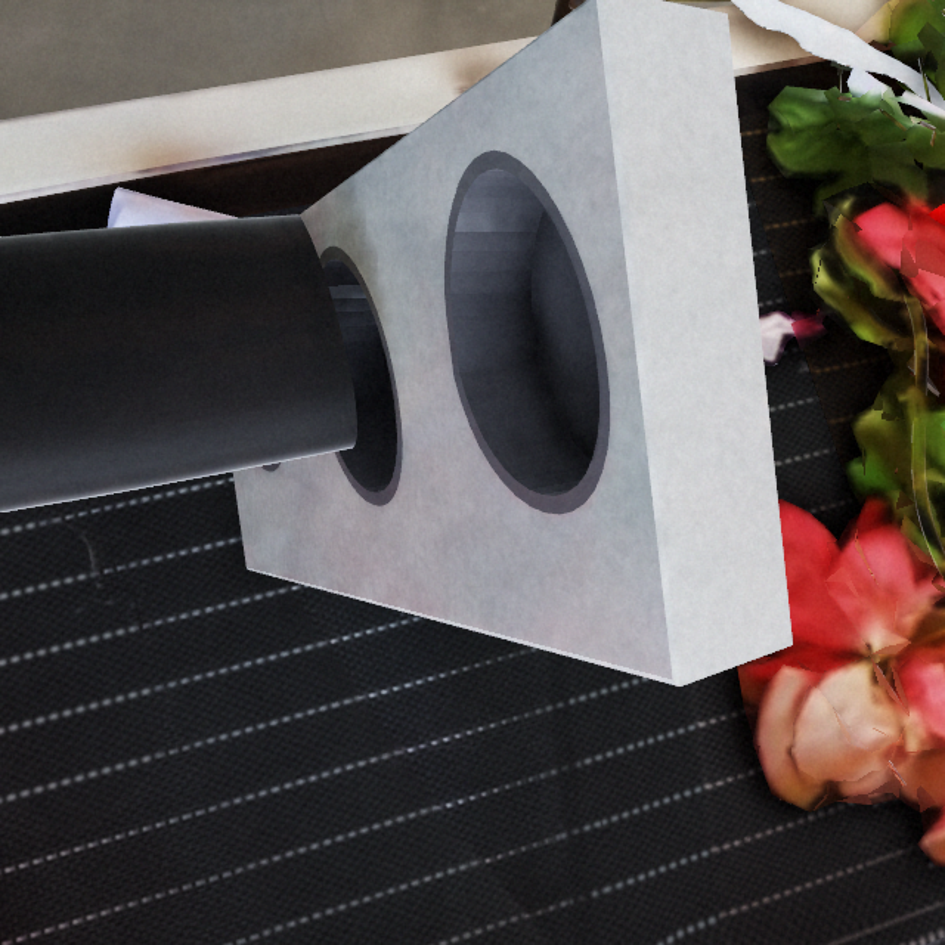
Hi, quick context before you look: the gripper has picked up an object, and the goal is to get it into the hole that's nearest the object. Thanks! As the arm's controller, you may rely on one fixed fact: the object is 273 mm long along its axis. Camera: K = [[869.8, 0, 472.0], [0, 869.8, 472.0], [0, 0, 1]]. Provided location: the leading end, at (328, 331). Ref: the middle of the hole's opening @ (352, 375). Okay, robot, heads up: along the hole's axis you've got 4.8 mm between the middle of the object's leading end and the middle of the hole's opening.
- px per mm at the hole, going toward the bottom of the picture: 5.3
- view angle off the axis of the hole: 66°
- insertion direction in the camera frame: [0.84, -0.14, 0.52]
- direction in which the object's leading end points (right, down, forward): [0.94, -0.18, 0.29]
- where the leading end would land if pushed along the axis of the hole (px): (352, 330)

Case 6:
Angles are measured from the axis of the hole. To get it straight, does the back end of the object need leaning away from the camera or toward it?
Toward the camera

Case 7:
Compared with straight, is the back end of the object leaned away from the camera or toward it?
Away from the camera

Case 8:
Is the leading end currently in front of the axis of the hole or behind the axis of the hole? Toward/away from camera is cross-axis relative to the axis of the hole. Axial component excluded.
in front

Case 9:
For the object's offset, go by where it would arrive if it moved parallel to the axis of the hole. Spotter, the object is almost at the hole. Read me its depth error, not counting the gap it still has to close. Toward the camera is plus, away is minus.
+2 mm

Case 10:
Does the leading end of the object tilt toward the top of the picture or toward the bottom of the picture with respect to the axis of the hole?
up
